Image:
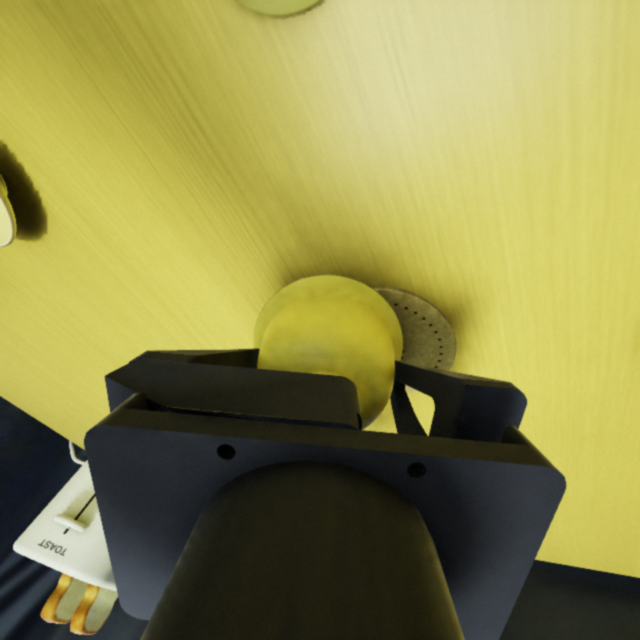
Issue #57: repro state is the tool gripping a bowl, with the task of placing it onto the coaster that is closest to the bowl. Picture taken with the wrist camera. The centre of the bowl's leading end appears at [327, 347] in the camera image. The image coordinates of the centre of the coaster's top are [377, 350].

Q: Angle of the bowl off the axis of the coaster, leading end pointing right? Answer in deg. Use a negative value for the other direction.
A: -10
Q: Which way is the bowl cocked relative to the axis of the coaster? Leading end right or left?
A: left
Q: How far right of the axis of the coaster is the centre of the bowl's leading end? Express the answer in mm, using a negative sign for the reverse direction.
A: -31.6
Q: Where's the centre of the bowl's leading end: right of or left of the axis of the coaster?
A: left
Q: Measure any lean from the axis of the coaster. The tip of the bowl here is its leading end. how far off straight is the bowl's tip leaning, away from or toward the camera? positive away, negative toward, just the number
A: +19°
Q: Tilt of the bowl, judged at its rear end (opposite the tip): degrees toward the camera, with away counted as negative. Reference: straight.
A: 19°
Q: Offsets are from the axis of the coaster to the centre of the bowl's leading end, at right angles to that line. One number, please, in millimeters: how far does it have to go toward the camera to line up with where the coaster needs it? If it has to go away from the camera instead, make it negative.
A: -9.2 mm
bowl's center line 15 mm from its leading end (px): [326, 359]
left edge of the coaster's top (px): [309, 332]
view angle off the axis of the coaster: 45°
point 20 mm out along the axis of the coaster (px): [374, 372]
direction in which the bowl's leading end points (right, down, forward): [0.05, -0.37, 0.93]
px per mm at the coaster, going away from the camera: 1.1
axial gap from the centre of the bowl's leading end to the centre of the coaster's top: 18.0 mm
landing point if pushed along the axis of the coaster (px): [333, 328]
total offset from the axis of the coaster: 32.9 mm
